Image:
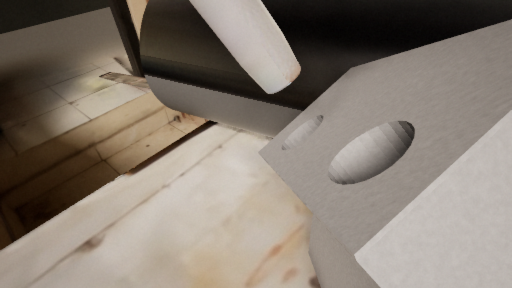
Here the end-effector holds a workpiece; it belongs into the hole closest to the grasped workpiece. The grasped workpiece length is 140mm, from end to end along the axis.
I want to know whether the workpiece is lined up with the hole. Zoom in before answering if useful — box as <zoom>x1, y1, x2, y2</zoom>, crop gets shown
<zoom>200, 20, 400, 220</zoom>
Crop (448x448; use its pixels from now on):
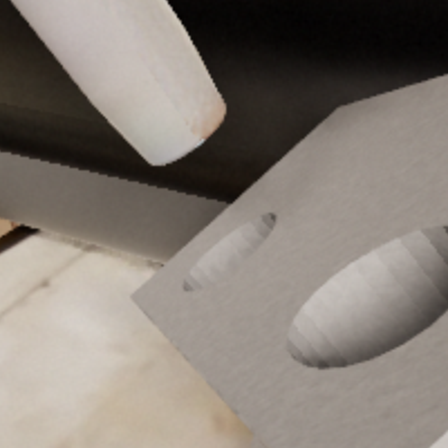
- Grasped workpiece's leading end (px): (189, 141)
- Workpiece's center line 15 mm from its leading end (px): (121, 49)
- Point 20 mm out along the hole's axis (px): (142, 154)
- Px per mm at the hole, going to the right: 6.5
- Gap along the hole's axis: 17.6 mm
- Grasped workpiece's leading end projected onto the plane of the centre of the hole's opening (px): (268, 237)
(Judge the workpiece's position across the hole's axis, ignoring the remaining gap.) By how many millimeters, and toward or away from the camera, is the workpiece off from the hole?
7.4 mm toward the camera.
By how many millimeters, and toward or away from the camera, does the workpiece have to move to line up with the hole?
7.4 mm away from the camera.
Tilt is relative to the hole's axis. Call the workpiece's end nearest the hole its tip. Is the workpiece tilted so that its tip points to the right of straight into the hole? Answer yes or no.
no
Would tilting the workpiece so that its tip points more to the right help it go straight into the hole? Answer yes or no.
yes
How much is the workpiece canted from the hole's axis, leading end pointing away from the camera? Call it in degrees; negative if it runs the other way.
+12
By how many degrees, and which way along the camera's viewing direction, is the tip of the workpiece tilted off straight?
12° away from the camera
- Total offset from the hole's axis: 9.6 mm
